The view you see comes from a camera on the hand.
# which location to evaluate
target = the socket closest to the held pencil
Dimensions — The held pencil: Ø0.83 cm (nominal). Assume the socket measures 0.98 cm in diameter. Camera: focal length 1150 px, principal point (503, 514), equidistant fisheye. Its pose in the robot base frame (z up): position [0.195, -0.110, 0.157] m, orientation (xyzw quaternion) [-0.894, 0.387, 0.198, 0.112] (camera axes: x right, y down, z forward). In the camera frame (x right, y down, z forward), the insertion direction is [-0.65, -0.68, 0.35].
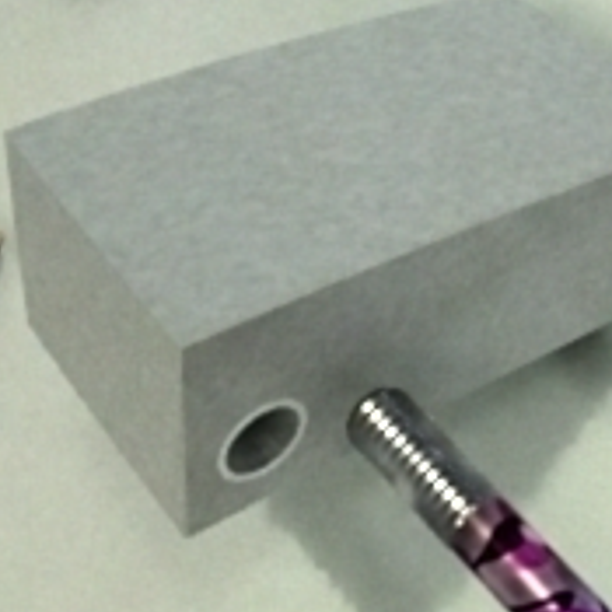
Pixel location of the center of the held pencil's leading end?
(371, 410)

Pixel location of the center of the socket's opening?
(263, 441)

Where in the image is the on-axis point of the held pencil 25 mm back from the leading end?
(517, 567)

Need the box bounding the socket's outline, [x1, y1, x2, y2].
[225, 406, 299, 474]

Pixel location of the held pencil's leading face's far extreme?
(382, 424)

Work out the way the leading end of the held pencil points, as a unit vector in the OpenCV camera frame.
[-0.64, -0.68, 0.35]

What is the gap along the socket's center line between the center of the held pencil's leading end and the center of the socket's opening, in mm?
4 mm

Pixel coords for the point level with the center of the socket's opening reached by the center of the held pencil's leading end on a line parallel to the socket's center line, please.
(351, 388)

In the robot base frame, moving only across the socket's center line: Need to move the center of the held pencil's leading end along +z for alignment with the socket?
Yes

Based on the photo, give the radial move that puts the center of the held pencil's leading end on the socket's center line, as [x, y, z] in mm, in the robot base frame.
[-8.9, 0.0, 8.1]

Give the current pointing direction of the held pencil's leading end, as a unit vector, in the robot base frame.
[0.00, 1.00, 0.00]

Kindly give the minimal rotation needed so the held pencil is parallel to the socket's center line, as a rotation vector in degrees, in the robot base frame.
[0, 0, 0]

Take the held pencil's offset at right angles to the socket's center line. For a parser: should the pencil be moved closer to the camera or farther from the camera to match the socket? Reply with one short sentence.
It should be moved closer to the camera.

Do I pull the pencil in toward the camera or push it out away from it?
Pull it in toward the camera, 4 mm.

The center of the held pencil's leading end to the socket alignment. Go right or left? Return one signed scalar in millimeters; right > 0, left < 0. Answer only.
-11

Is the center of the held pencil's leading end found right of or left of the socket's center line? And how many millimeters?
Right, 11 mm
